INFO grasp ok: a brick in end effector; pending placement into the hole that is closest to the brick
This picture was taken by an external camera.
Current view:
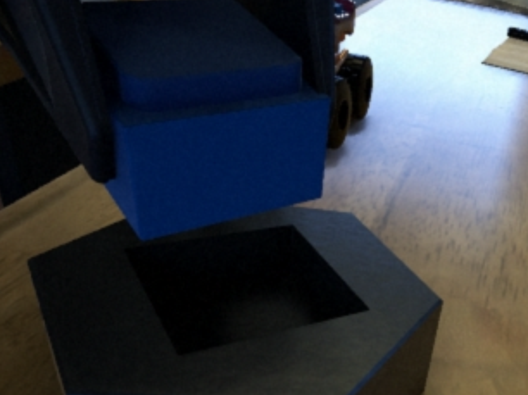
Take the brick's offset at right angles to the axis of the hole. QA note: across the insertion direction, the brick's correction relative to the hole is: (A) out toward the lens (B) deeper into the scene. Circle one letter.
A
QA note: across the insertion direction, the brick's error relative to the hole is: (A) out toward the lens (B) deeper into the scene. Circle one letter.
B
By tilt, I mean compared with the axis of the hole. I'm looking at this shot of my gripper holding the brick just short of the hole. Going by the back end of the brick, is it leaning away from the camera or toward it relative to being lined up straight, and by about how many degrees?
Toward the camera, 8.8°
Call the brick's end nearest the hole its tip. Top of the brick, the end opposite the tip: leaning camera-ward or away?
Camera-ward
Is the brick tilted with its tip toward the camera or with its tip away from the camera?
It's tilted 8.8° with its tip away from the camera.
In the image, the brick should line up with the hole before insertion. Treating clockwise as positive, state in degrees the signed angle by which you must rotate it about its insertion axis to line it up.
+5.5°
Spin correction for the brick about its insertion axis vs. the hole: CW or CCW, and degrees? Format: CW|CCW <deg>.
CW 5.5
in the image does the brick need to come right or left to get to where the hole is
right
